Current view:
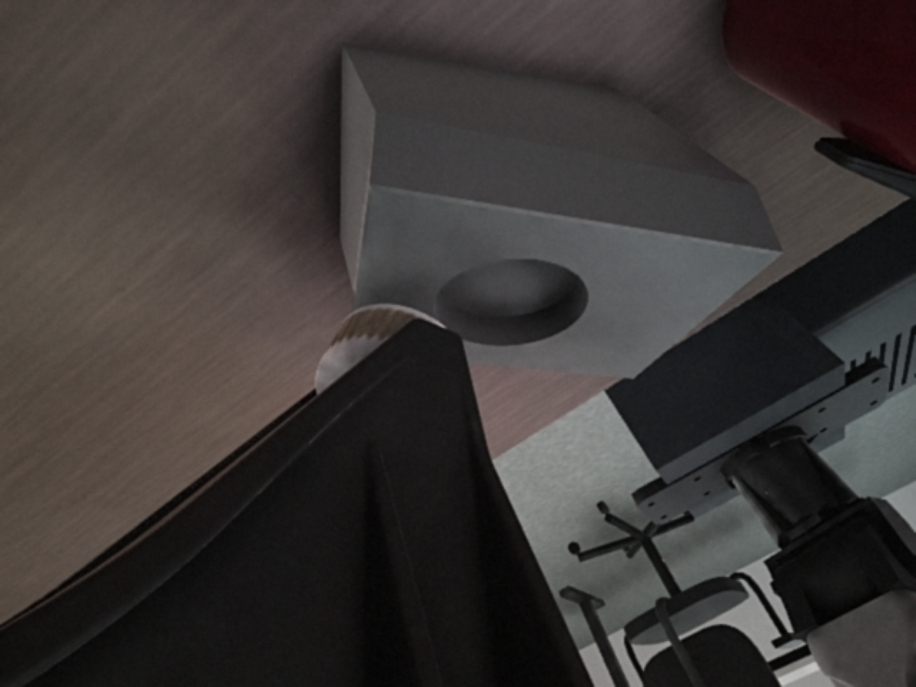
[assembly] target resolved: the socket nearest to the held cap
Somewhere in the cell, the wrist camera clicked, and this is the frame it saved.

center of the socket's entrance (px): (510, 307)
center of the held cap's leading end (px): (402, 356)
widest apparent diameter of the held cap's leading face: 135 px
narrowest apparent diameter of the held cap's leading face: 90 px
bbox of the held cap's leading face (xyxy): [338, 302, 467, 401]
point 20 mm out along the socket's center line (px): (517, 384)
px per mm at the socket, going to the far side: 2.4
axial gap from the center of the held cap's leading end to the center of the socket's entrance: 12 mm
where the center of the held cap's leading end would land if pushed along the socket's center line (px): (403, 312)
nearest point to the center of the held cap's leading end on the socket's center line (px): (514, 351)
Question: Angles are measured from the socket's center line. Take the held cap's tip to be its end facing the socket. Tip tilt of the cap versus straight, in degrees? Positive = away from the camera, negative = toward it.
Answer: +17°
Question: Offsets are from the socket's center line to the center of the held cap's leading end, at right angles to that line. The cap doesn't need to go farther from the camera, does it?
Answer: No, it doesn't.
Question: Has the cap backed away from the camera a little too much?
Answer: Yes
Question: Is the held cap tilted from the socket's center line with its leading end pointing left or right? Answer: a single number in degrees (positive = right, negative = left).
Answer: 14
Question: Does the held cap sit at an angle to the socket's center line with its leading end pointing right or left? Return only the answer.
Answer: right
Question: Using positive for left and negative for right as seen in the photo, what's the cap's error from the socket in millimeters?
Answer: +25 mm
